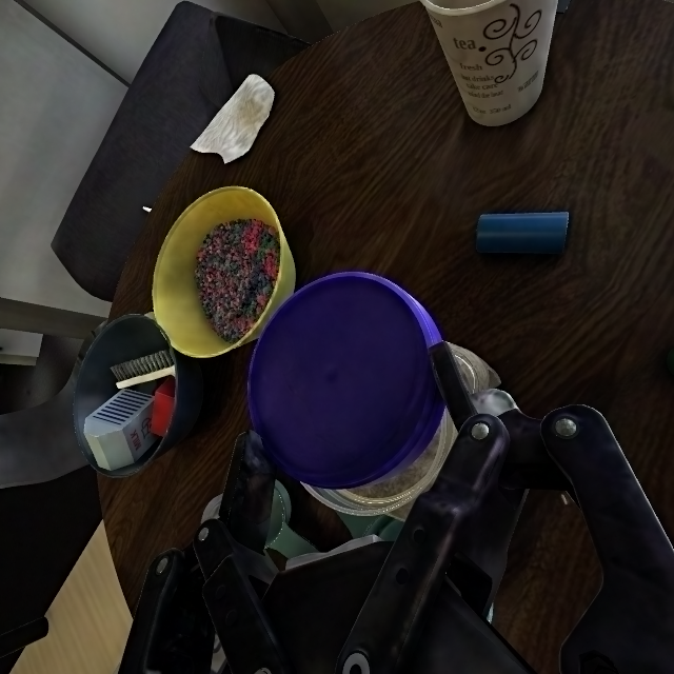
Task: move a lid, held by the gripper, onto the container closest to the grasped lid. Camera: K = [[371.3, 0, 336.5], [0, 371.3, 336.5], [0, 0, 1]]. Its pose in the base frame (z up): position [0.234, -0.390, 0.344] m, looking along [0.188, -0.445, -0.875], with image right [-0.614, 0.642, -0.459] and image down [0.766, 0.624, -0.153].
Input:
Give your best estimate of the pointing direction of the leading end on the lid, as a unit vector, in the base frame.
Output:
[0.04, 0.10, -0.99]

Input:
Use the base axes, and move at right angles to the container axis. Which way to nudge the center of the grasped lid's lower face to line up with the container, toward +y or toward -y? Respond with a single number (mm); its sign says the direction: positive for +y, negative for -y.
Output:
12

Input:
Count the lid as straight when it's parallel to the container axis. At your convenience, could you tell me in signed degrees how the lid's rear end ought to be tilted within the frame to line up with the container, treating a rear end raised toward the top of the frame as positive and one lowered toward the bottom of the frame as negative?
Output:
-5°

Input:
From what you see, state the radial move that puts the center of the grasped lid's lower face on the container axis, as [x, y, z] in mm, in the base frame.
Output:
[14.2, 11.5, 0.0]

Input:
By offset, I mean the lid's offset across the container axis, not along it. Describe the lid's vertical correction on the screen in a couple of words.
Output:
Move it down

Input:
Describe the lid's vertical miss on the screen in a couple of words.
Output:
Too far up

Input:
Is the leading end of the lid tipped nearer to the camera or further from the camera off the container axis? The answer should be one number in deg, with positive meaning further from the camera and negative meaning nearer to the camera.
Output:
-2

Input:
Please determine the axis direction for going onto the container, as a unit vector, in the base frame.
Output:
[0.00, 0.00, -1.00]

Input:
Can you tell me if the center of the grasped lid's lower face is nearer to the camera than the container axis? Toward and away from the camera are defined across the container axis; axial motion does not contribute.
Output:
yes

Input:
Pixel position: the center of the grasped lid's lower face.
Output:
(346, 377)

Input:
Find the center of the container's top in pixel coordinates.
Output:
(353, 417)

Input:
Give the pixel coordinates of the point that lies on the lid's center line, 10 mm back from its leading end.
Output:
(336, 374)

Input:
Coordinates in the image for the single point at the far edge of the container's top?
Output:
(277, 413)

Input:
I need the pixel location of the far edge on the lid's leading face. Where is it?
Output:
(267, 378)

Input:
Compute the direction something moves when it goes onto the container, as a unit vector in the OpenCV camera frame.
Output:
[0.46, 0.15, 0.88]

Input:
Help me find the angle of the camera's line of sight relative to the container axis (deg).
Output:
25

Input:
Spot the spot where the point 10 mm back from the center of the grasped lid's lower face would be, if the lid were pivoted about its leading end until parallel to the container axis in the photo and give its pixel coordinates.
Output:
(336, 376)
